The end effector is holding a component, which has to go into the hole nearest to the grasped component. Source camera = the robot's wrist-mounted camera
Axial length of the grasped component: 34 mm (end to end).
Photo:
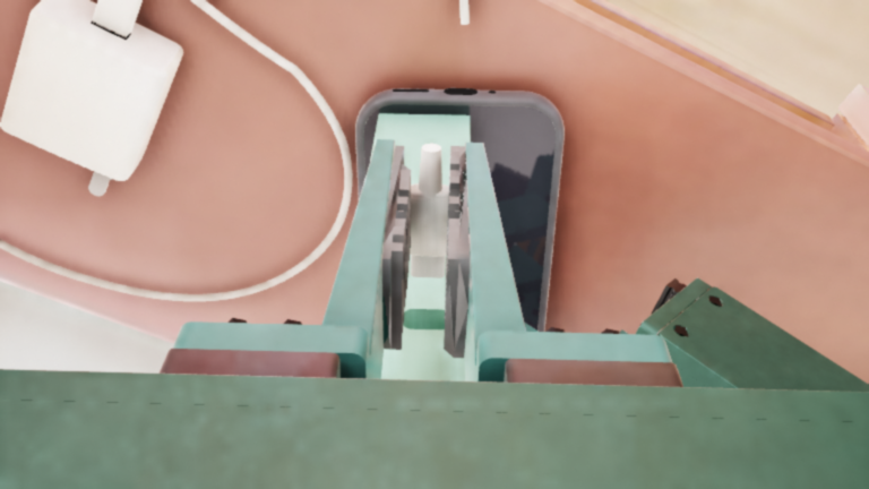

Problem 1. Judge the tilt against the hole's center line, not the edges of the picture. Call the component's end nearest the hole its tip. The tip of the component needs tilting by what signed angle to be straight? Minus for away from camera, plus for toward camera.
-3.0°

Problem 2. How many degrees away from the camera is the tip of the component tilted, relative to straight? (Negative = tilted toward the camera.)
-3.0°

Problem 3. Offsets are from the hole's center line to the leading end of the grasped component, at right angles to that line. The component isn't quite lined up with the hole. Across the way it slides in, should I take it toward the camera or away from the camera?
away

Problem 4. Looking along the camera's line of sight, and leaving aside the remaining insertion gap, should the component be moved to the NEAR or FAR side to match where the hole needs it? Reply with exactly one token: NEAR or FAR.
FAR
